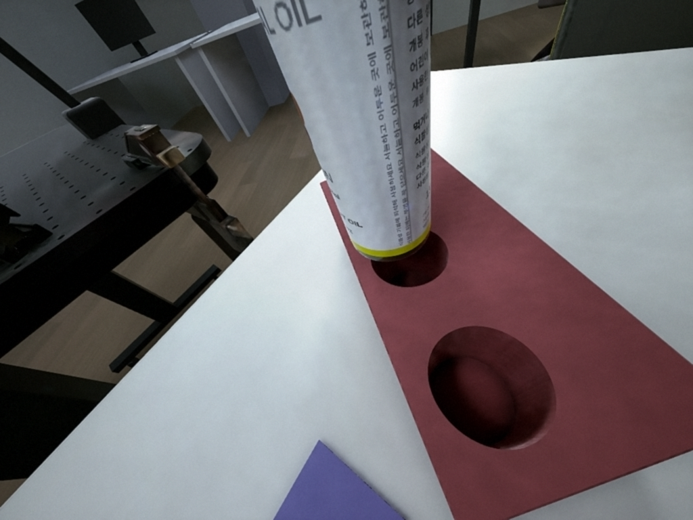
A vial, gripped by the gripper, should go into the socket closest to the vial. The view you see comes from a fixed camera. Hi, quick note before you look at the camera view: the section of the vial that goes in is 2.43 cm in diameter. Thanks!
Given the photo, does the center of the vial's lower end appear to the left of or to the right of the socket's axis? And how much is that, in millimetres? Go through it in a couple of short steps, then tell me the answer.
Lower end at (389, 232), socket at (407, 254)
Gap along the axis ≈ 12.0 mm
Pushed straight in, it lands at (393, 255)
Its miss has a component of 14.5 px to the left
Scale that way ≈ 2.97 px/mm
Offset = 14.5 / 2.97 = 4.9 mm
=> 4.9 mm left
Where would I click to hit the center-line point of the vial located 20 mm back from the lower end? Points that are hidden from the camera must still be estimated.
(379, 177)
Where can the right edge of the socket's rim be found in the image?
(447, 249)
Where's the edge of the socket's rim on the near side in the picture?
(412, 287)
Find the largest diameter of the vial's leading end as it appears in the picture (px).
78
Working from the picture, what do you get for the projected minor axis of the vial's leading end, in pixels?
57
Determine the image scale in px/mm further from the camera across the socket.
2.3
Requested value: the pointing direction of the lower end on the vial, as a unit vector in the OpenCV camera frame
[0.26, 0.58, 0.77]
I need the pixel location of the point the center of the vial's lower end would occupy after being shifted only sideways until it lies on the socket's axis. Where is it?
(405, 230)
